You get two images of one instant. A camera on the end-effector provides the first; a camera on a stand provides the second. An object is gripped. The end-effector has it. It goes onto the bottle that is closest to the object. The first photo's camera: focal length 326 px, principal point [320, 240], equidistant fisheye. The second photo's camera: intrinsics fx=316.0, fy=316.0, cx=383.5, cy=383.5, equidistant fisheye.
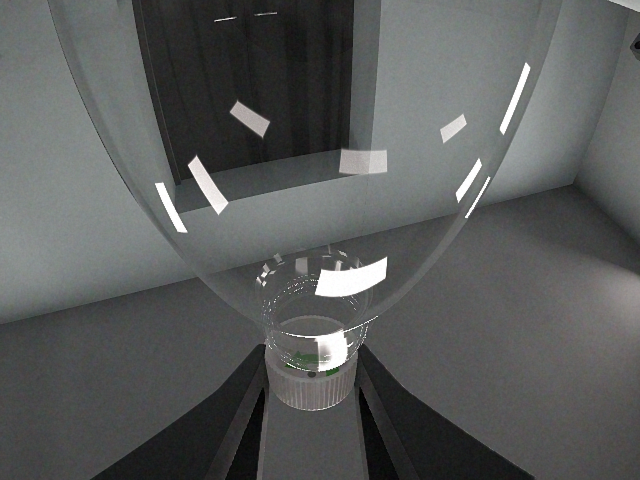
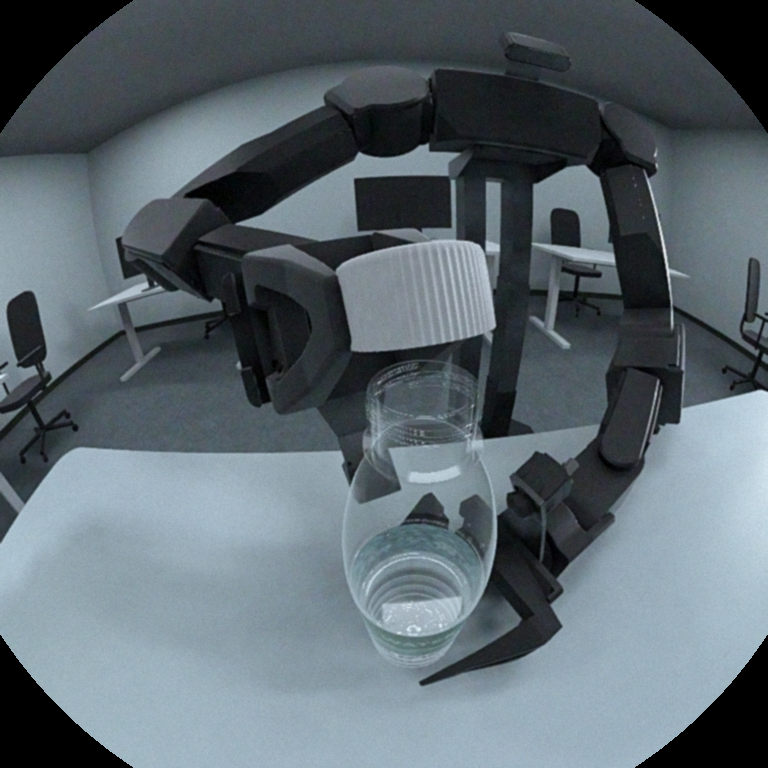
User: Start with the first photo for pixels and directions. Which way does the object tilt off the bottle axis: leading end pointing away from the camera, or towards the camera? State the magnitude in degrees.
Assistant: away, 17 degrees
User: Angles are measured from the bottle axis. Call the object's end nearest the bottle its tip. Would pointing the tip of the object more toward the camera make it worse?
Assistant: No
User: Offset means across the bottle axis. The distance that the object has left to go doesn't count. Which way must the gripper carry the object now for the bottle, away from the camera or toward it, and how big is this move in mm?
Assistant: Toward the camera, 2 mm.
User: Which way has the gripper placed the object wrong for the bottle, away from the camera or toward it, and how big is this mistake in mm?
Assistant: Away from the camera, 2 mm.
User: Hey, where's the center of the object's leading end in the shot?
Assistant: [311, 345]
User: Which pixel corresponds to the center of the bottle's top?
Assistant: [315, 328]
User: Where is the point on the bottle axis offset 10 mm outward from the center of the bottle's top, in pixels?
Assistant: [315, 344]
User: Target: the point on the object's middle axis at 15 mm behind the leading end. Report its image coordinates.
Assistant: [311, 374]
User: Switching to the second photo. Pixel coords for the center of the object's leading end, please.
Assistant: [421, 334]
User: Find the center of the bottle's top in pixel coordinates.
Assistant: [424, 385]
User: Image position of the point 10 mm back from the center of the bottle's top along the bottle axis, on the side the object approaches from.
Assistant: [424, 346]
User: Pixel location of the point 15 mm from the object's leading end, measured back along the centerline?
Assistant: [409, 264]
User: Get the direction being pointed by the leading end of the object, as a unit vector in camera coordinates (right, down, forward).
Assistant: [0.18, 0.95, 0.26]
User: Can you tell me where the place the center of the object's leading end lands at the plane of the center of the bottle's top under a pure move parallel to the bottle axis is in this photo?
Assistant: [421, 389]
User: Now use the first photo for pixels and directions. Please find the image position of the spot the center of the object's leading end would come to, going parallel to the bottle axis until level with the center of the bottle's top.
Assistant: [309, 324]
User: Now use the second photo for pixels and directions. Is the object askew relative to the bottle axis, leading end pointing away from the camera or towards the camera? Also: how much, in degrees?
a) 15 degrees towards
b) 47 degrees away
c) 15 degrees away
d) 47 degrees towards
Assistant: a
